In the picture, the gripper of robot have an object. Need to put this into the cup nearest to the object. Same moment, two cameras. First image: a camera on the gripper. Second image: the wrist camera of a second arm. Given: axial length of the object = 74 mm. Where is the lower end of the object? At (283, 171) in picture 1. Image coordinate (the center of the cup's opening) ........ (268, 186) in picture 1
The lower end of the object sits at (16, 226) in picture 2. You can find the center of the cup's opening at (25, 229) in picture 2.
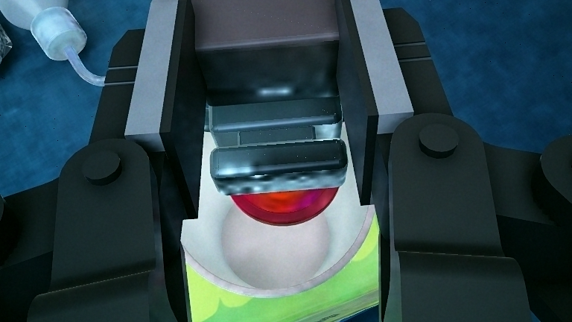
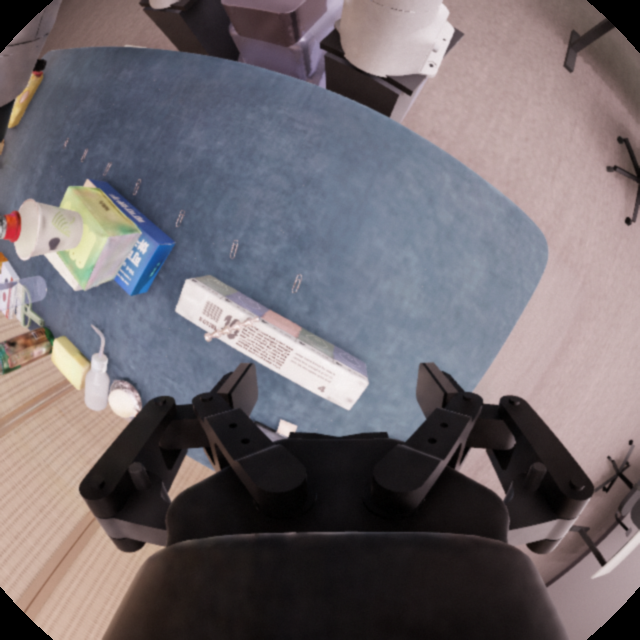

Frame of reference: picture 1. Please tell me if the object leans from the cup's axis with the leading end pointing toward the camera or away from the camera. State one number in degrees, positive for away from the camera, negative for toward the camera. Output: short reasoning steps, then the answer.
If it were straight, the object would be seen about 19° from end-on
It's seen about 22° from end-on
Its tail end leans 22 - 19 = 3° away from the camera, so its leading end points toward the camera
Answer: -3
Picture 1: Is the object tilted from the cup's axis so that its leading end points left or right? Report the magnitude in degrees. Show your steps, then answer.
Leading end at (283, 171)
50 mm back along its center line: (273, 93)
If it were straight, that would be at (275, 103)
The difference has a component of 0.5 px left
At about 4.3 px/mm, that's 0.5 / 4.3 = 0.1 mm
Its tail end leans asin(0.1 / 50) = 0° that way
Answer: 0 deg
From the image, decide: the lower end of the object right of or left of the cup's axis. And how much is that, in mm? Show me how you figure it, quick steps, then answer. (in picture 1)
Leading end at (283, 171), cup at (268, 186)
Gap along the axis ≈ 13.5 mm
Pushed straight in, it lands at (284, 184)
Its miss has a component of 16.5 px right
Scale that way ≈ 2.93 px/mm
Offset = 16.5 / 2.93 = 5.6 mm
Answer: Right, 5.6 mm
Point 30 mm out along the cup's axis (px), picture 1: (262, 156)
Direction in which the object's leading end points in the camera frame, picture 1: [0.04, 0.38, 0.92]
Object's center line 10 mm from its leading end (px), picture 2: (9, 226)
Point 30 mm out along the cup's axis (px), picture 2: (6, 230)
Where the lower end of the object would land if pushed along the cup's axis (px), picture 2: (24, 226)
